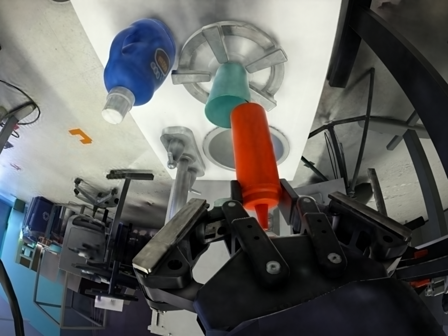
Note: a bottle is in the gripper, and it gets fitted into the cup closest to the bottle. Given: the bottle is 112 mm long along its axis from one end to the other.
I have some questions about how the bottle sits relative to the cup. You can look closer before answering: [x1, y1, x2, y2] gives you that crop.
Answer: [170, 50, 350, 230]
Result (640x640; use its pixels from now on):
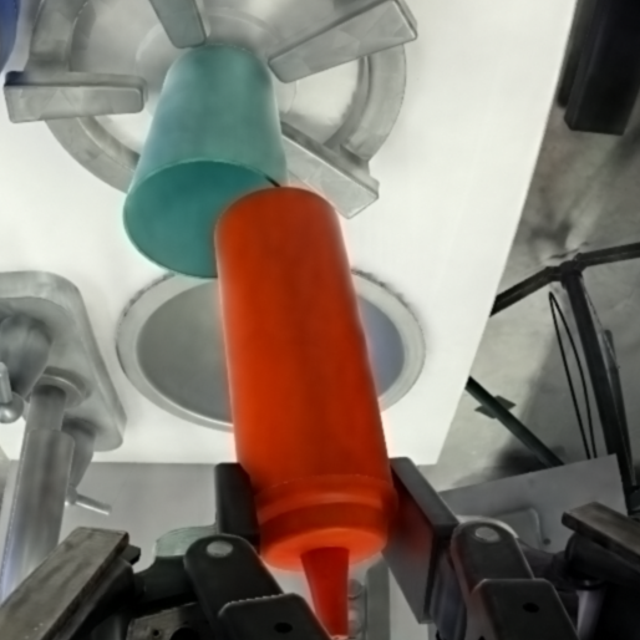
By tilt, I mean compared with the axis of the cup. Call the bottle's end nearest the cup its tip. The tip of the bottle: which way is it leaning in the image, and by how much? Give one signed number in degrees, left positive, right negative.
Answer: 7°
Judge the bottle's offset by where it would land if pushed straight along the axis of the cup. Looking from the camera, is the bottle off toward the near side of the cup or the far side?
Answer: Near side
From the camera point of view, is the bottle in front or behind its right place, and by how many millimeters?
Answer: In front, 1 mm
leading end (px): (277, 230)
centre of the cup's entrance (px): (209, 223)
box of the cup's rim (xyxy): [127, 161, 292, 277]
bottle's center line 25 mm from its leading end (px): (288, 300)
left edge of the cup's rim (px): (126, 221)
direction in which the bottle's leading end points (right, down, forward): [-0.05, -0.87, 0.49]
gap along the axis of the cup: 2 mm
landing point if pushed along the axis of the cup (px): (277, 224)
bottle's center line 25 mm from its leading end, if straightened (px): (276, 300)
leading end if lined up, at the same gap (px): (208, 229)
